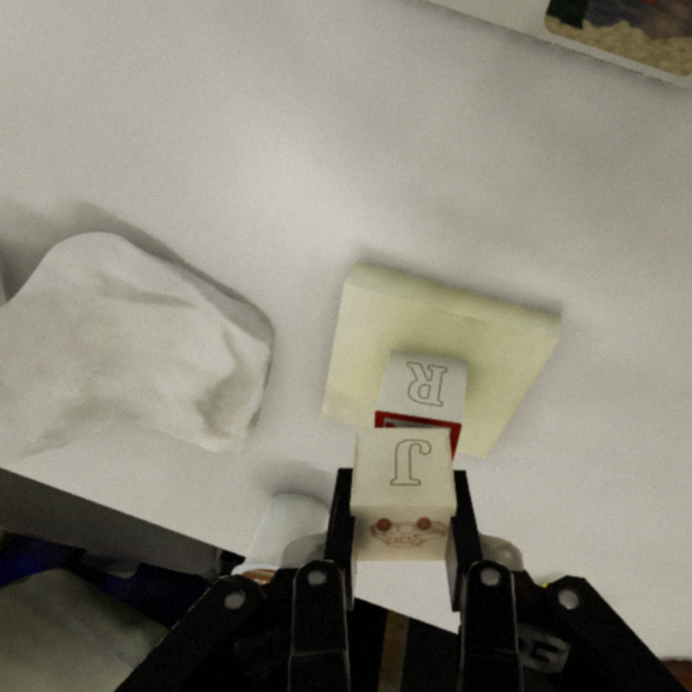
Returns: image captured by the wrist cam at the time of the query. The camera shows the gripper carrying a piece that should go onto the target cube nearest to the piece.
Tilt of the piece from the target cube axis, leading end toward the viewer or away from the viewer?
away
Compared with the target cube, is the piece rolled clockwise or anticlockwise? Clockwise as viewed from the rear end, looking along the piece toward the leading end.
anticlockwise
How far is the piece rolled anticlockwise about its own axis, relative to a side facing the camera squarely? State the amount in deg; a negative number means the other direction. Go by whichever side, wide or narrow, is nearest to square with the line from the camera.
-2
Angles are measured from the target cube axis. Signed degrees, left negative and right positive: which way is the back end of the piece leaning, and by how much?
+9°
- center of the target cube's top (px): [414, 443]
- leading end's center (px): [401, 456]
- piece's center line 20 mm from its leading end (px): [402, 505]
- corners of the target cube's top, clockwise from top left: [374, 409], [462, 423], [450, 473], [372, 460]
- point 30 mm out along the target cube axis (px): [401, 520]
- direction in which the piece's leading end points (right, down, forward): [-0.03, -0.63, 0.78]
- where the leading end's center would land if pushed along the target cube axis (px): [404, 442]
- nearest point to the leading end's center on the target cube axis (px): [412, 457]
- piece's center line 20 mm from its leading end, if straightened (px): [391, 508]
